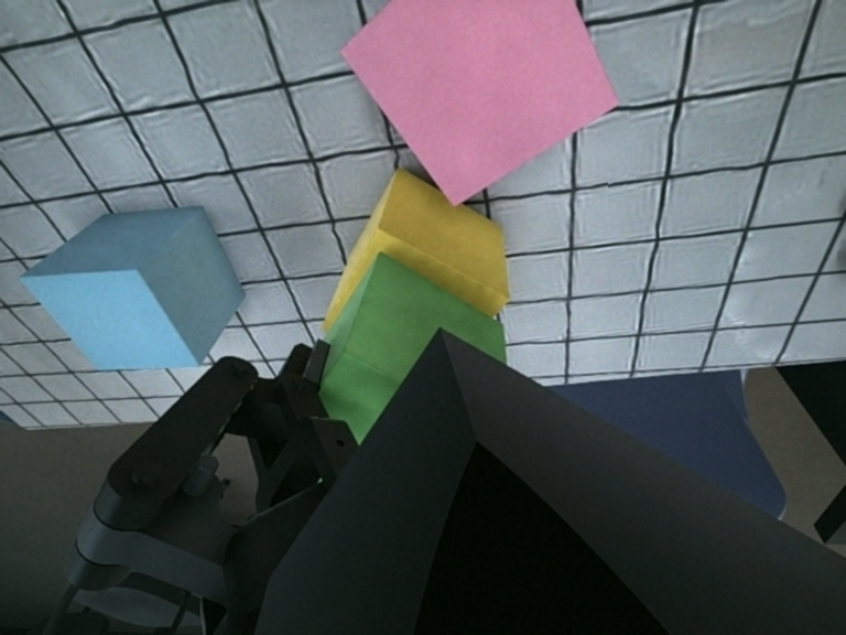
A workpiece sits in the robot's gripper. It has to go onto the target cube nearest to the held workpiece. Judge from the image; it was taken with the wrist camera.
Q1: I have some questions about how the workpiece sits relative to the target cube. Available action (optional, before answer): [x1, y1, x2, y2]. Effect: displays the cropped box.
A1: [210, 130, 580, 500]
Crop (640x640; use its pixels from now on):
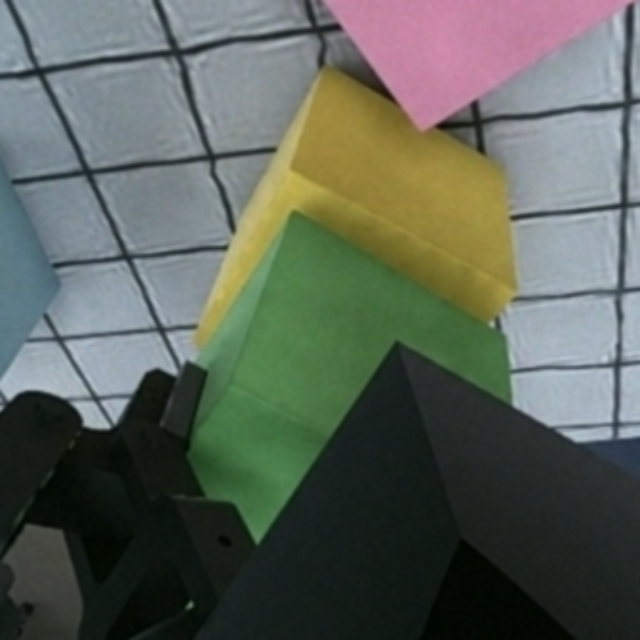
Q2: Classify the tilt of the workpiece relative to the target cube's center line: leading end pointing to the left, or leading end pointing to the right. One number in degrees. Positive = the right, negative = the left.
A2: 1
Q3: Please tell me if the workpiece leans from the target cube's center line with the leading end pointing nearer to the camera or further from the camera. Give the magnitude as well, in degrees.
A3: 5 degrees further
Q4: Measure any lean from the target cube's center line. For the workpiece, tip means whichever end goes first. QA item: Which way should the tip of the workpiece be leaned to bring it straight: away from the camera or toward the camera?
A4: The tip should be leaned 5° toward the camera.
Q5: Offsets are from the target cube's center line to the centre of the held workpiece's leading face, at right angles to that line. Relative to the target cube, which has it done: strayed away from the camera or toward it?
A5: away
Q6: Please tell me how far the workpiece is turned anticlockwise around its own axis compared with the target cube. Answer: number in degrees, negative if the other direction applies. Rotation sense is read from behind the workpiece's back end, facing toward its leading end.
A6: -2
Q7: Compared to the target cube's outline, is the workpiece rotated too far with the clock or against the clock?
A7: with
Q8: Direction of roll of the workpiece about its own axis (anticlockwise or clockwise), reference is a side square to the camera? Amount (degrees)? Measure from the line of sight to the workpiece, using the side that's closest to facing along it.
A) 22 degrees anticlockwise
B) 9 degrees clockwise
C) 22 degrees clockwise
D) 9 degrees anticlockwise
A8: C
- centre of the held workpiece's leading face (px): (338, 356)
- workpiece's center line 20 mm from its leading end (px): (329, 401)
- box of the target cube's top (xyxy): [188, 169, 520, 435]
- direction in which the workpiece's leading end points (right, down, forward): [0.09, -0.58, 0.81]
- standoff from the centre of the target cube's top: 4 mm
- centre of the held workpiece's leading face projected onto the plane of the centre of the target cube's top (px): (339, 346)
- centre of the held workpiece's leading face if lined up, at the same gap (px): (344, 330)
